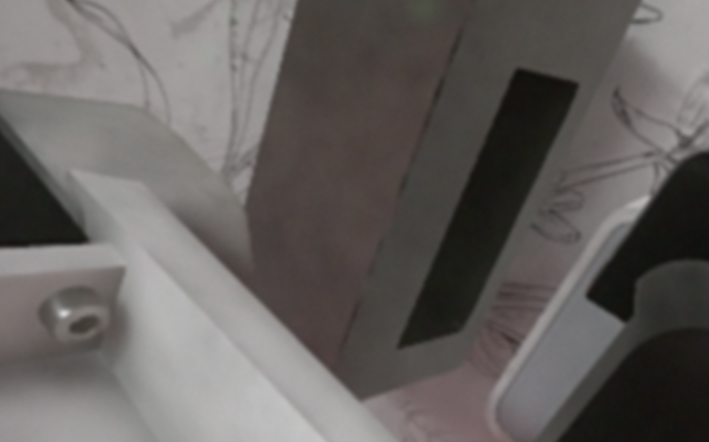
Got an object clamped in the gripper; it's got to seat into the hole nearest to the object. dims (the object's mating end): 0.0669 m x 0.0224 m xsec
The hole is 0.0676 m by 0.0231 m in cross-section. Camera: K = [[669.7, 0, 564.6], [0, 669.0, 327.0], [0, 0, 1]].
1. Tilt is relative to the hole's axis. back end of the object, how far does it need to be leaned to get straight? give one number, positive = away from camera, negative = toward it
-13.1°
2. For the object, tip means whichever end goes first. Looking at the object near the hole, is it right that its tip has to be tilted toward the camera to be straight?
No
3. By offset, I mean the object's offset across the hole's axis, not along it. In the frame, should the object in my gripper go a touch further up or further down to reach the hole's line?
up
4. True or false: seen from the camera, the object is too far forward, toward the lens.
False
